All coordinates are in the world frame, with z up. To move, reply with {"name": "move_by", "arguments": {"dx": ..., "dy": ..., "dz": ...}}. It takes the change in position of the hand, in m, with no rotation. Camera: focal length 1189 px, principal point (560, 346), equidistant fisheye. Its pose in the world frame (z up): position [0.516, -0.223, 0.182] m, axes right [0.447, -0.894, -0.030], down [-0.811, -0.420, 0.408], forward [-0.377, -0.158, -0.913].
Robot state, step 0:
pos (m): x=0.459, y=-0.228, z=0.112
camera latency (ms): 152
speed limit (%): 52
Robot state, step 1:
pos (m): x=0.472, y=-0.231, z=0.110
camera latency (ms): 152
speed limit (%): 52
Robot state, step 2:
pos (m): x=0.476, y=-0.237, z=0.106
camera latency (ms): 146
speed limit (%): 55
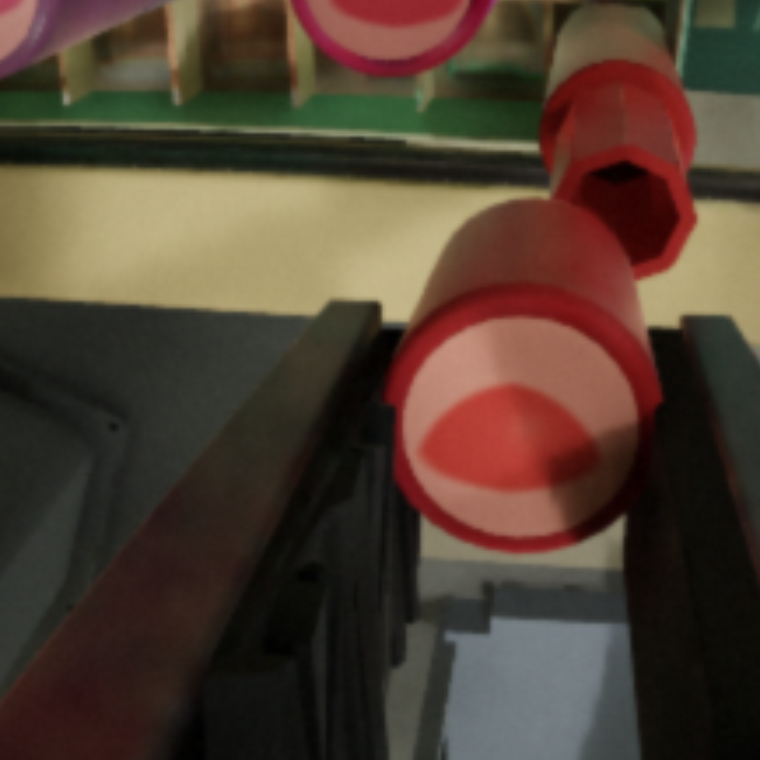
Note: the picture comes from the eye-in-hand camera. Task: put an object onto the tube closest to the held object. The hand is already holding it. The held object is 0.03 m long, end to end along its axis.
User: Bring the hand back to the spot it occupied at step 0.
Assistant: {"name": "move_by", "arguments": {"dx": -0.017, "dy": 0.009, "dz": 0.006}}

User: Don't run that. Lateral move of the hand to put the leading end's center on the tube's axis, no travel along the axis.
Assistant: {"name": "move_by", "arguments": {"dx": 0.008, "dy": -0.004, "dz": 0.000}}
